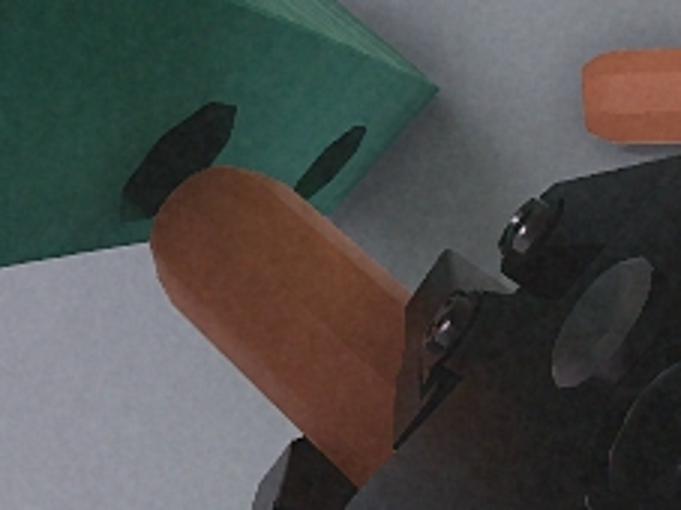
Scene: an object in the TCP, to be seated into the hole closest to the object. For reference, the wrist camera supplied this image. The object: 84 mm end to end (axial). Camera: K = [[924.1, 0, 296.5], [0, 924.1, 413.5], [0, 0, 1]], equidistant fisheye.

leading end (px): (191, 209)
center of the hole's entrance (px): (178, 163)
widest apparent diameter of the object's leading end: 126 px
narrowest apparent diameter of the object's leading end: 60 px
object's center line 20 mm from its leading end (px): (304, 312)
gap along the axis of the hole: 6.9 mm
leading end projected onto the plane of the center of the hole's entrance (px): (154, 174)
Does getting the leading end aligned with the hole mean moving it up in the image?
yes
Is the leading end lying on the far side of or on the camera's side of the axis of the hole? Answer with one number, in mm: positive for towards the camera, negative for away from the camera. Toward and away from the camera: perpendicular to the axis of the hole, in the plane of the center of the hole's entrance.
+3.8
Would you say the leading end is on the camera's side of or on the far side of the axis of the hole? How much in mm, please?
3.8 mm to the camera's side
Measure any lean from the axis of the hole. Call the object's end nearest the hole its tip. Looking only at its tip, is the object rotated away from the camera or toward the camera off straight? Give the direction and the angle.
Away from the camera, 10.7°
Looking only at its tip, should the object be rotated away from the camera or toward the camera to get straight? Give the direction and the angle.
Toward the camera, 10.7°
